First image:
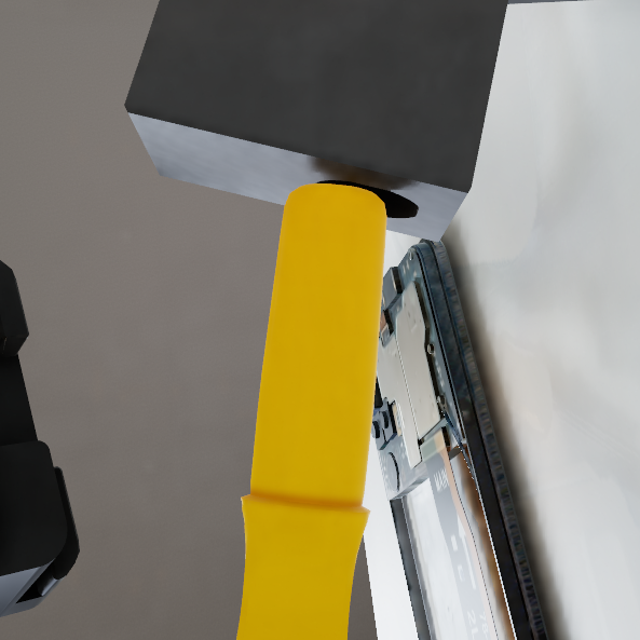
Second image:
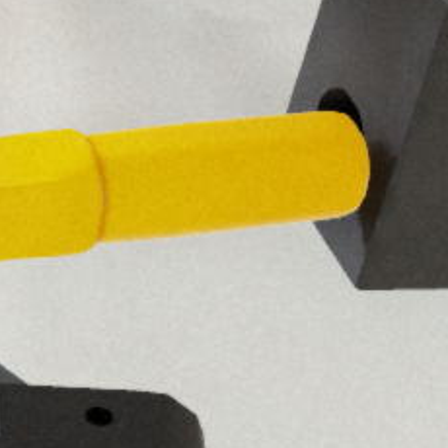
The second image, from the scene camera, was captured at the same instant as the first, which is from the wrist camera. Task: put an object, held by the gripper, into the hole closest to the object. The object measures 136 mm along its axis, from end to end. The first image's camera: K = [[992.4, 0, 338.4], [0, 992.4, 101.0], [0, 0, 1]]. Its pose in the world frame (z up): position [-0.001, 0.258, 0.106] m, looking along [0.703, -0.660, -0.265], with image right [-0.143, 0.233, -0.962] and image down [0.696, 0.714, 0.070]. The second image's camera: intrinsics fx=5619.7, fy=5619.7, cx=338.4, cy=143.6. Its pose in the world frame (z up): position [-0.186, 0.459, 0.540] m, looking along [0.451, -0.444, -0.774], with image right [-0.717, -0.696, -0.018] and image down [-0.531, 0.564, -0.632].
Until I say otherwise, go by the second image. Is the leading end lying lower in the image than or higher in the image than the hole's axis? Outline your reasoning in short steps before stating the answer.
Leading end at x=355, y=161, hole at x=336, y=146
Gap along the axis ≈ 1.8 mm
Pushed straight in, it lands at x=370, y=161
Its miss has a component of 15.4 px down in the image
Scale that way ≈ 9.4 px/mm
Offset = 15.4 / 9.4 = 1.6 mm
=> lower
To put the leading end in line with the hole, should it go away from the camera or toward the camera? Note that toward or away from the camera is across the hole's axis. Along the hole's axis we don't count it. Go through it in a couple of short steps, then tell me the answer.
The second image: leading end at x=355, y=161, hole at x=336, y=146
The first image: leading end at x=337, y=191, hole at x=366, y=199
Let g be the gap along the axis, d the offset away from the second image's camera, and s the offset downward in the second image
s ≈ 1.6 mm
In the second image it looks -2.1 mm out along the axis: 0.89 g + 0.46 d = -2.1
In the first image it looks -3.2 mm across the axis (right is positive): 0.57 d + 0.82 s = -3.2
Solving: g = 1.7 mm, d = -7.9 mm
=> away
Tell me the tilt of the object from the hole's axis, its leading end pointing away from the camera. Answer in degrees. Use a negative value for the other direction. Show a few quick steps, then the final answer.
If it were straight, the object would be seen about 62° from end-on
It's seen about 68° from end-on
Its back end leans 68 - 62 = 6° away from the camera, so its leading end points toward the camera
=> -6
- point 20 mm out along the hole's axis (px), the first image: x=324, y=376
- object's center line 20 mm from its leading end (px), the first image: x=318, y=386
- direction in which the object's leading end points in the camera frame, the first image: [0.10, -0.94, 0.32]
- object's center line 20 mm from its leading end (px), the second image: x=179, y=180
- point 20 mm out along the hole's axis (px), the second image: x=168, y=145
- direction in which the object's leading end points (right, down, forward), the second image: [0.92, -0.10, 0.37]
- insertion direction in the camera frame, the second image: [0.89, 0.00, 0.46]
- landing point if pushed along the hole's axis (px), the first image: x=341, y=175
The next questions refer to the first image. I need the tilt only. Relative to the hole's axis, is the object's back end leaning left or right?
right
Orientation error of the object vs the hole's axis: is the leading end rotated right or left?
left
